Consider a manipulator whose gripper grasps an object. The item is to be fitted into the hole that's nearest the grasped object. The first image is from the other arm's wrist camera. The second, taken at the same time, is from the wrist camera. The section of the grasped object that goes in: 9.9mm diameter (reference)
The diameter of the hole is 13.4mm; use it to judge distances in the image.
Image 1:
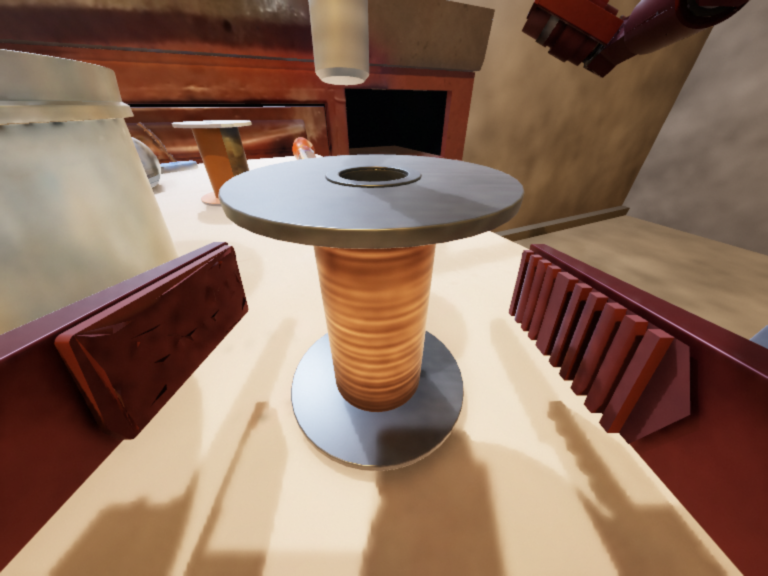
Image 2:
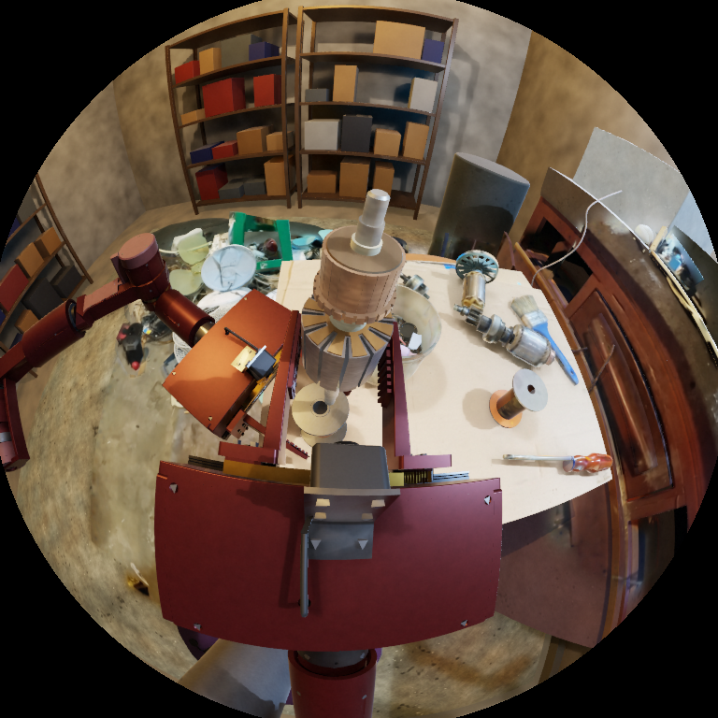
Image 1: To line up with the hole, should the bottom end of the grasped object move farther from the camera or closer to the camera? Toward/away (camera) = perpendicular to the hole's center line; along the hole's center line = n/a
closer
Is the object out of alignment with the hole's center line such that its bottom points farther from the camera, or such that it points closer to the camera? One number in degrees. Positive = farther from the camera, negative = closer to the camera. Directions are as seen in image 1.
-7
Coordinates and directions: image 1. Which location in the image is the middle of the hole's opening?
(373, 173)
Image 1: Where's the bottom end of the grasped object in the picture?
(343, 80)
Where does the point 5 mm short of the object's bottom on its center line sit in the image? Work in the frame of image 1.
(341, 46)
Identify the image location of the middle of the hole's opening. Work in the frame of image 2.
(320, 407)
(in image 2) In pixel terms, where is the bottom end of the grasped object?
(329, 400)
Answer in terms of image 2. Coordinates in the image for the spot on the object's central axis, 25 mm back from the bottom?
(331, 390)
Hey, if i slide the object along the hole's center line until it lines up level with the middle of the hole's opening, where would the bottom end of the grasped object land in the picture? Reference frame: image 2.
(329, 406)
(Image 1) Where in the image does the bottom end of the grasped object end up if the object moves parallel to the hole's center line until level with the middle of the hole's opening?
(348, 166)
